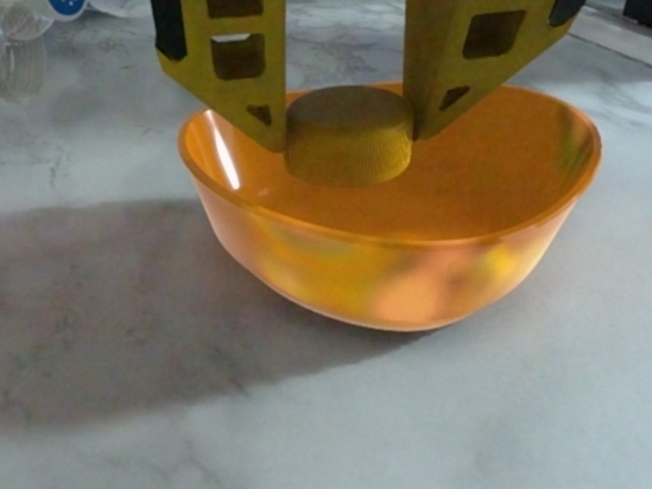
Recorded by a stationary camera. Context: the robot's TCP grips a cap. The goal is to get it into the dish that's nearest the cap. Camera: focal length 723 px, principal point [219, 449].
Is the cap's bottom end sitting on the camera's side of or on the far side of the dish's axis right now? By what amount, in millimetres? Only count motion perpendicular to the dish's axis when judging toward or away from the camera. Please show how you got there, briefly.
Bottom at [345, 158], dish at [380, 141]
Gap along the axis ≈ 2.2 mm
Pushed straight in, it lands at [344, 167]
Its miss has a component of 26.8 px towards the camera
Scale that way ≈ 1.54 px/mm
Offset = 26.8 / 1.54 = 17.4 mm
So: camera's side, 17.4 mm

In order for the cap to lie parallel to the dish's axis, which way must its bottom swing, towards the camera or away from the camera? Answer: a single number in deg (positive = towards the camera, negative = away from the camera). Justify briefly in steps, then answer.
If it were straight, the cap would be seen about 69° from end-on
It's seen about 66° from end-on
Its rear end leans 69 - 66 = 3° towards the camera, so its bottom points away from the camera
So: 3

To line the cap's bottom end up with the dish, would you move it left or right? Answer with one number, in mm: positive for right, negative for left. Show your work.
Bottom at [345, 158], dish at [380, 141]
Gap along the axis ≈ 2.2 mm
Pushed straight in, it lands at [344, 167]
Its miss has a component of 34.2 px left
Scale that way ≈ 4.06 px/mm
Offset = 34.2 / 4.06 = 8.4 mm
So: 8.4

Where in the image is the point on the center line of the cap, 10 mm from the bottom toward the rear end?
[347, 116]

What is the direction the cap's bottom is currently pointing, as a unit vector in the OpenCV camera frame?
[0.07, 0.69, 0.72]
